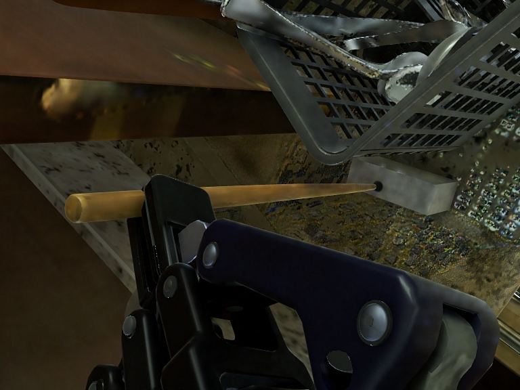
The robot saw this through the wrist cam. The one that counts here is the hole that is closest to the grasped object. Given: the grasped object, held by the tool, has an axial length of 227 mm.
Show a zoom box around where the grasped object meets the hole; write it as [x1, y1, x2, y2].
[310, 140, 410, 240]
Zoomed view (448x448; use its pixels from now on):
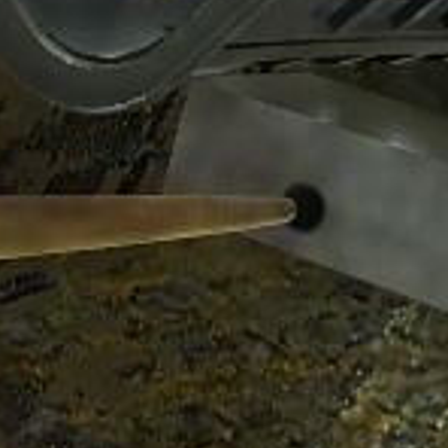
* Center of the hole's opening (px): [303, 208]
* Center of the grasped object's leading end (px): [285, 209]
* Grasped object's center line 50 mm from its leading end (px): [140, 220]
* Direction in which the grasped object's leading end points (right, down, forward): [0.53, -0.04, 0.84]
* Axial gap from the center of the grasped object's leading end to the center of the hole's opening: 1.2 mm

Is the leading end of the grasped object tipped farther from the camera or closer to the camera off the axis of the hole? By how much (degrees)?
Farther, 6°

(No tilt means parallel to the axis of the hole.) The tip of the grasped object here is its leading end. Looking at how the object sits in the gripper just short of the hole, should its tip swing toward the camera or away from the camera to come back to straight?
Its tip should swing 6° toward the camera.

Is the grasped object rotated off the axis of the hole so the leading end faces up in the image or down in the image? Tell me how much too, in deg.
Down, 1°

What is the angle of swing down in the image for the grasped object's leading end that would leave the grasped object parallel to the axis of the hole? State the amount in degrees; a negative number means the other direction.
-1

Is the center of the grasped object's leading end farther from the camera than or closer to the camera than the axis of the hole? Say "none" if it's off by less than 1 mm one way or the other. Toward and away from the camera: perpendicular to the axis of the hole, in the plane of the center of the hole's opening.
Farther

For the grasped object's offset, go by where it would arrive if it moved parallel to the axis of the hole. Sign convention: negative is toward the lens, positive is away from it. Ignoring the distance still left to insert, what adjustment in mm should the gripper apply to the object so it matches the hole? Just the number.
-2.1
